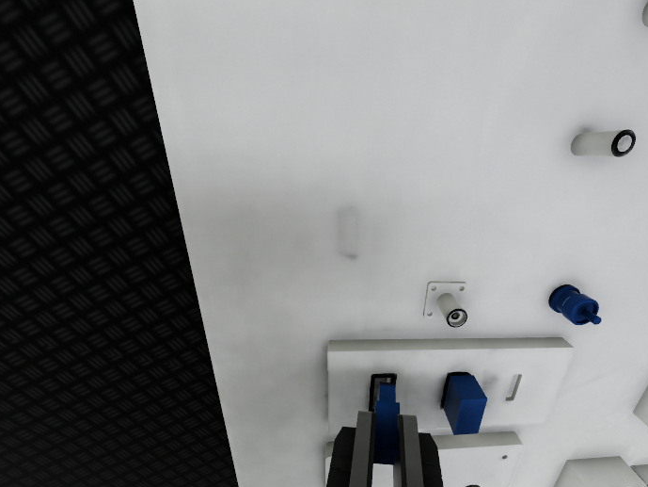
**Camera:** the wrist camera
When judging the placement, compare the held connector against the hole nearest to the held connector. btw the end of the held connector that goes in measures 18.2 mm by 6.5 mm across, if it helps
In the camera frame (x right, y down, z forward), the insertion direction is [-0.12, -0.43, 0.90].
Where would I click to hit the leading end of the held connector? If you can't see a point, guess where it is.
(384, 396)
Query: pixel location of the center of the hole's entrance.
(381, 394)
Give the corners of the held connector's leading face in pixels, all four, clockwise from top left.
(379, 381), (395, 383), (389, 410), (375, 409)
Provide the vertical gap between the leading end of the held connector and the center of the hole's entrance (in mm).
9.0
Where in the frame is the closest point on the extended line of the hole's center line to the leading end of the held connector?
(384, 409)
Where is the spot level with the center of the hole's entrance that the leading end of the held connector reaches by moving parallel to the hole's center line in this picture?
(382, 381)
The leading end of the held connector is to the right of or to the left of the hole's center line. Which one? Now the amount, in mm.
1.3 mm right
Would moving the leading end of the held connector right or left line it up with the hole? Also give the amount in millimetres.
1.3 mm left
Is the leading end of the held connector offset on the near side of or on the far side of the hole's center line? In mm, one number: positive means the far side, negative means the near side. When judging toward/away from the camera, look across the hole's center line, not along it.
-7.2
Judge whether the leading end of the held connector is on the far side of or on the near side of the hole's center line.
Near side
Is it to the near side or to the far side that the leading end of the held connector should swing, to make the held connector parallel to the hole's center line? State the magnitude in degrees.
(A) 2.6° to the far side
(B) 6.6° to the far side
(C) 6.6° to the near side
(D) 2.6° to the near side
B
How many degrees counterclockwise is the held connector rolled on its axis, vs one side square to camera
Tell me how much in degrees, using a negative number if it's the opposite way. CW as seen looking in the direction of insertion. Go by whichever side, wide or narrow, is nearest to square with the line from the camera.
-6.4
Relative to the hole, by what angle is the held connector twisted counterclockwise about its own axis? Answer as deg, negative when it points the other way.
-2.3
